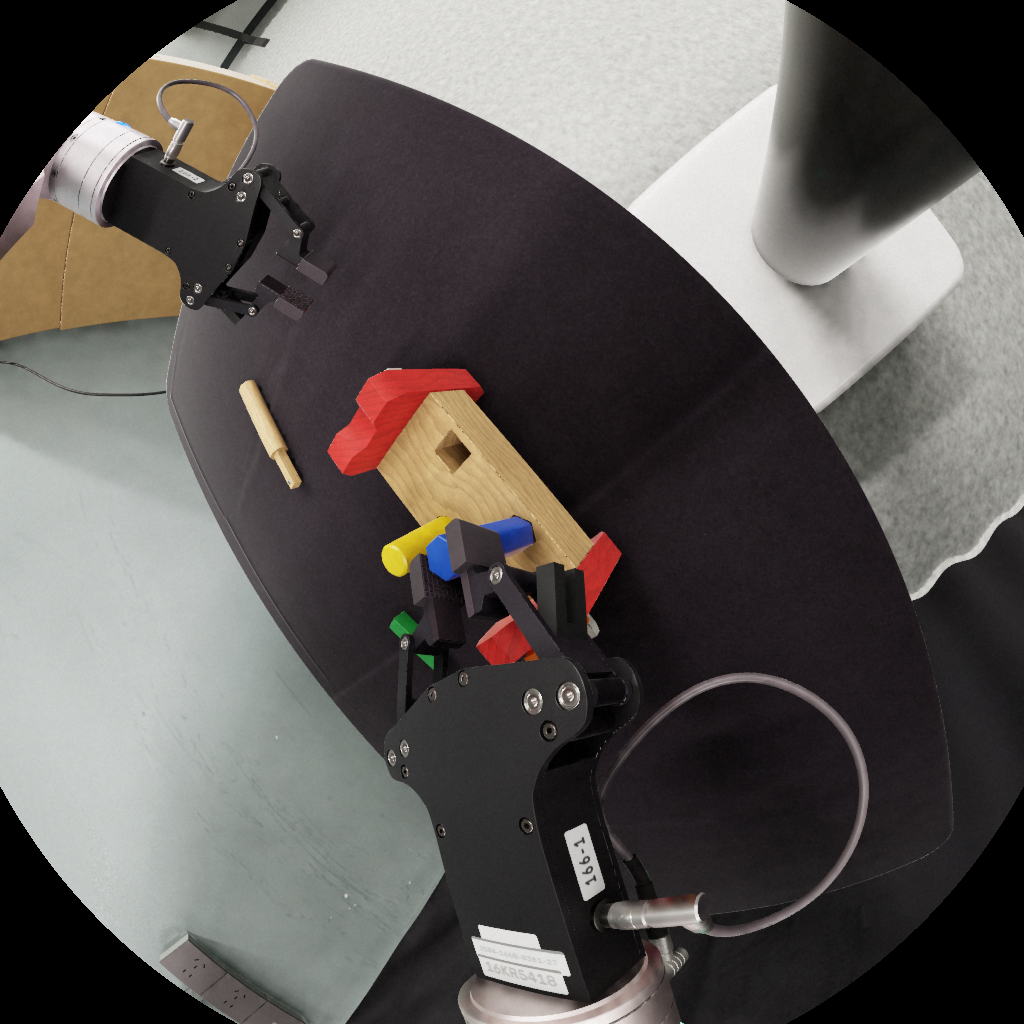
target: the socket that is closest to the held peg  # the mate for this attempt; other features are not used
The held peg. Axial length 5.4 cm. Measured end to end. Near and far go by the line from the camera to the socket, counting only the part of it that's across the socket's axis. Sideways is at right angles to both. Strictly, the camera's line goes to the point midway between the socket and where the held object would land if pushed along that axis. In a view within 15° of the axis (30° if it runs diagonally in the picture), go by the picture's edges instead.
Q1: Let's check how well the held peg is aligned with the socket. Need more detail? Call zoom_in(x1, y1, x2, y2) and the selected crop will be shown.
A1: zoom_in(470, 490, 570, 590)
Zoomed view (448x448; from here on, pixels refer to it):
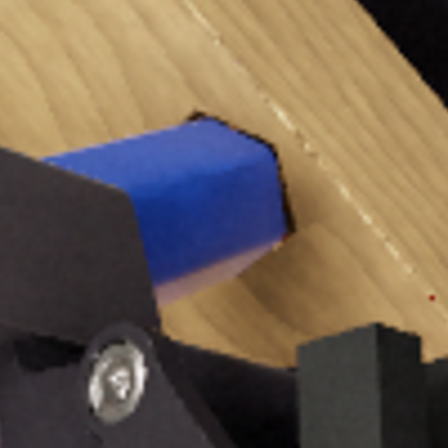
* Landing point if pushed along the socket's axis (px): (230, 190)
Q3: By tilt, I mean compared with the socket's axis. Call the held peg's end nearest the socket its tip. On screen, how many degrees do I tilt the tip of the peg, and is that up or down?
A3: 11°, up
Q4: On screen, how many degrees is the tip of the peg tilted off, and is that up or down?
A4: 11°, down
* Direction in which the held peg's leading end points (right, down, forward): [0.52, -0.11, 0.85]
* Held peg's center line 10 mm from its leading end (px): (169, 214)
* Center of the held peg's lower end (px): (221, 197)
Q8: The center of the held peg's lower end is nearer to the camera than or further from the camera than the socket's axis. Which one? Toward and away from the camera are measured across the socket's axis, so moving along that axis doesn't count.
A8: Nearer
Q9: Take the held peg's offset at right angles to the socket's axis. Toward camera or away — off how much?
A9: 1.4 mm toward the camera.
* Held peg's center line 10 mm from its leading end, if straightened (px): (176, 232)
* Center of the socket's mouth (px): (218, 193)
